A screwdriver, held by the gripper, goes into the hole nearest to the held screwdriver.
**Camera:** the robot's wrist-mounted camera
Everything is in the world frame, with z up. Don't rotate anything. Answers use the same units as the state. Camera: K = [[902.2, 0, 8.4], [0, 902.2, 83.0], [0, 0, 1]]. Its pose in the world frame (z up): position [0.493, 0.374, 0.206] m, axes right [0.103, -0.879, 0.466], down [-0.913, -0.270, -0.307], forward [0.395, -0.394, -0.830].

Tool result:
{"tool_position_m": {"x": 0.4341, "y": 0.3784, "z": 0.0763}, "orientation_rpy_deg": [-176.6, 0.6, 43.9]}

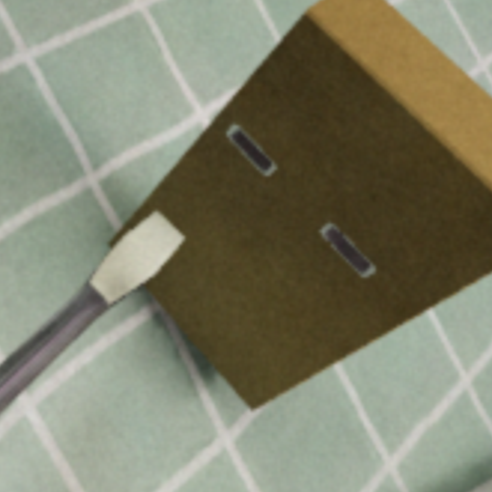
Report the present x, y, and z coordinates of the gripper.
{"x": 0.4341, "y": 0.3784, "z": 0.0763}
